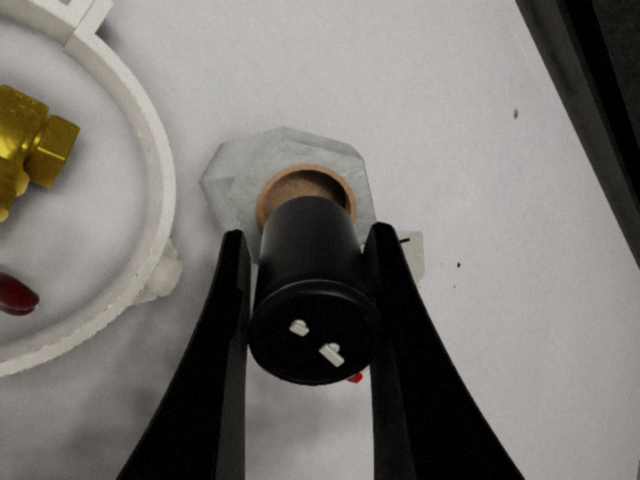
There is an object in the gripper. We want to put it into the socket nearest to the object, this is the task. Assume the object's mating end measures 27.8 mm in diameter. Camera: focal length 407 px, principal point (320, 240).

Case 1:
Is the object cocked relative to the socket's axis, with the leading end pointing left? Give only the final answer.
No

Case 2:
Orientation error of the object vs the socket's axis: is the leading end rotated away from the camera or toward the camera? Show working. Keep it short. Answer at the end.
If it were straight, the object would be seen about 23° from end-on
It's seen about 31° from end-on
Its rear end leans 31 - 23 = 8° away from the camera, so its leading end points toward the camera
=> Toward
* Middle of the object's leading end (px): (309, 235)
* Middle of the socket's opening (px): (306, 214)
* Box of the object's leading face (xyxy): [263, 193, 354, 272]
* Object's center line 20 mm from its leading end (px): (311, 274)
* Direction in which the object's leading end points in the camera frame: [-0.05, -0.52, 0.85]

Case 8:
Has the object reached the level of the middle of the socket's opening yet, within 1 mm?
No
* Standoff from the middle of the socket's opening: 18.5 mm
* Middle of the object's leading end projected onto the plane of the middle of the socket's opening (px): (305, 214)
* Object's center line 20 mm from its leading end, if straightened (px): (315, 265)
